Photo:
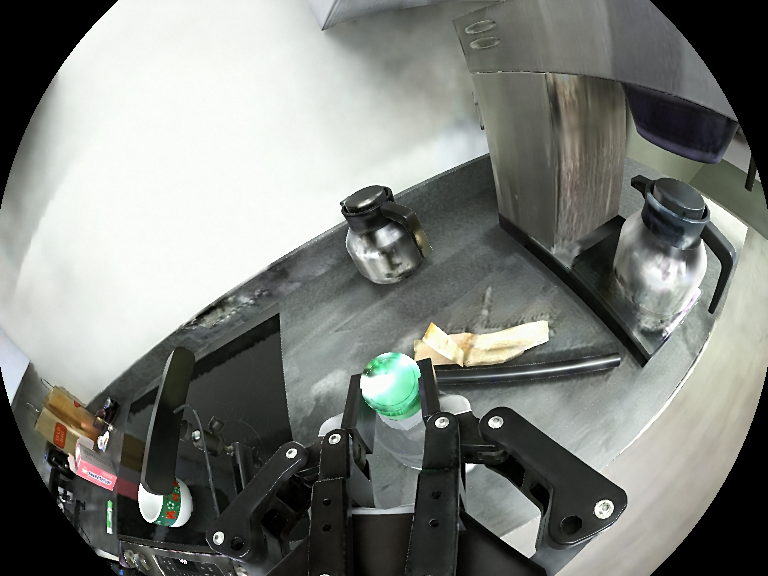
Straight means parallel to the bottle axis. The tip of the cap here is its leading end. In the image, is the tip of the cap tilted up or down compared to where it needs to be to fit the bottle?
up
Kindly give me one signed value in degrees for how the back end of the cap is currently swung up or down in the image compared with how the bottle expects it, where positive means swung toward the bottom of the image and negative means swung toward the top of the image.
+7°
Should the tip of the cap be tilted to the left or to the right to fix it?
The tip should be tilted to the right.
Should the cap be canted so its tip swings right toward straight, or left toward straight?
Right
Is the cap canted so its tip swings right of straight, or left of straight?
Left
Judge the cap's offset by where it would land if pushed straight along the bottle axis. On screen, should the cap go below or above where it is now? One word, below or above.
below
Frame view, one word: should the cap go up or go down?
down
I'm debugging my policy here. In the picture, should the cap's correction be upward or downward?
Downward
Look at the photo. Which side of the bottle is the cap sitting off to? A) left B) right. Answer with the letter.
B
